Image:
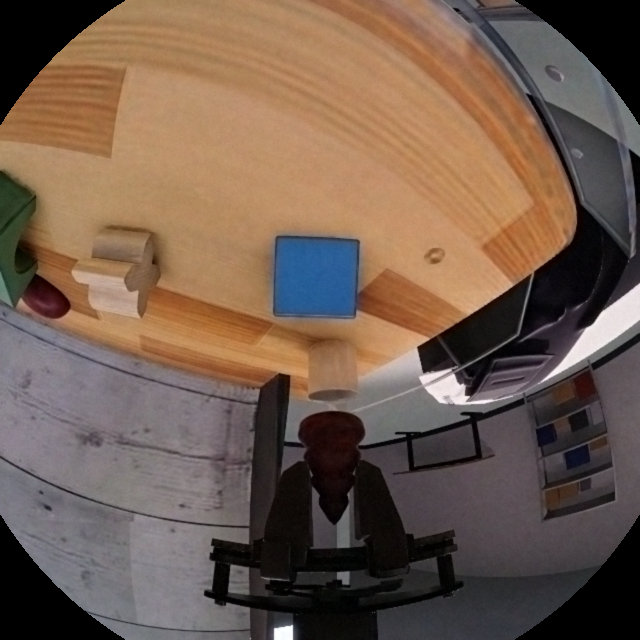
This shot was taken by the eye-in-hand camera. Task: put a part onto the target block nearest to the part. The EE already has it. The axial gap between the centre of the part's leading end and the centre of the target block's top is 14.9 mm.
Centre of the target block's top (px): (333, 397)
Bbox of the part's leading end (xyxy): [301, 408, 360, 432]
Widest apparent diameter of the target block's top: 51 px
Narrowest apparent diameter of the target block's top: 14 px
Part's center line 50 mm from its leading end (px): (334, 519)
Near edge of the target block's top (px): (333, 389)
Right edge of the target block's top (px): (359, 396)
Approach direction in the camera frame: [-0.01, -0.83, 0.56]
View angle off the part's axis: 66°
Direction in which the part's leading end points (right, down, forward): [-0.01, -0.69, 0.73]
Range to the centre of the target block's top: 14.5 cm
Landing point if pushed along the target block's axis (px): (330, 394)

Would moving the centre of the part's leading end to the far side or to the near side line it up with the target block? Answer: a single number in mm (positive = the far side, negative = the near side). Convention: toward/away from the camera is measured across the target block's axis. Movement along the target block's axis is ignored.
7

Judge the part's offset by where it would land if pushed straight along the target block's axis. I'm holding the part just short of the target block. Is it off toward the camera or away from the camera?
It's off toward the camera.

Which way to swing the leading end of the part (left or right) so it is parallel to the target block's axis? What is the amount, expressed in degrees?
Right, 1°

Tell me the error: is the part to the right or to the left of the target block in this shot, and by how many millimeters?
To the left, 2 millimeters

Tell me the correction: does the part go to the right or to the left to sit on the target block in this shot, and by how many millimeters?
To the right, 2 millimeters

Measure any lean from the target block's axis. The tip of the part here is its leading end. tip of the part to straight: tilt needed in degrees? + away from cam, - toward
-13°

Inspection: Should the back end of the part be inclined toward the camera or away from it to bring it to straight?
The back end should be inclined 13° away from the camera.
